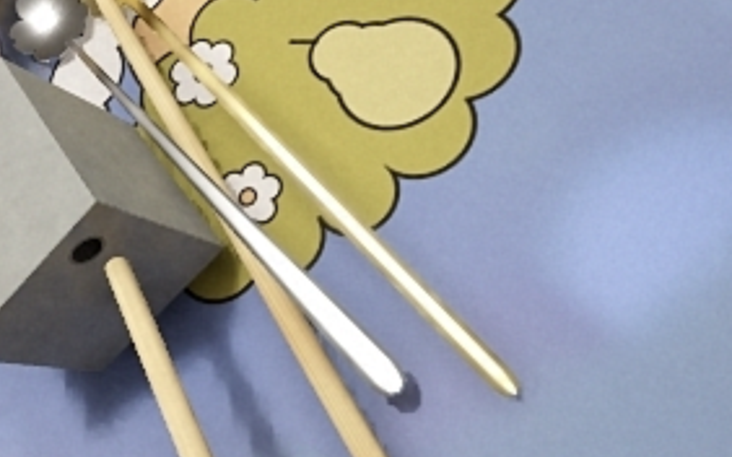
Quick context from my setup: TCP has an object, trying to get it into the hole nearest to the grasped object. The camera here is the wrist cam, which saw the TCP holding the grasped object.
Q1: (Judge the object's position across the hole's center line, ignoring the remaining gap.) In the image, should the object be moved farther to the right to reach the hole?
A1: No
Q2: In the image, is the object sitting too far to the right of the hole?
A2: Yes
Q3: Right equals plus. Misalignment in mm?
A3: 4 mm
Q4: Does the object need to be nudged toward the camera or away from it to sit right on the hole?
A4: Toward it
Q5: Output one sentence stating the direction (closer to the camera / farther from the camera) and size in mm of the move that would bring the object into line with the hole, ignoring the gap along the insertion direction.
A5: Move it 5 mm closer to the camera.
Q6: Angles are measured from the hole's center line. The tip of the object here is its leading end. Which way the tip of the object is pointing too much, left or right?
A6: It points too much to the right.
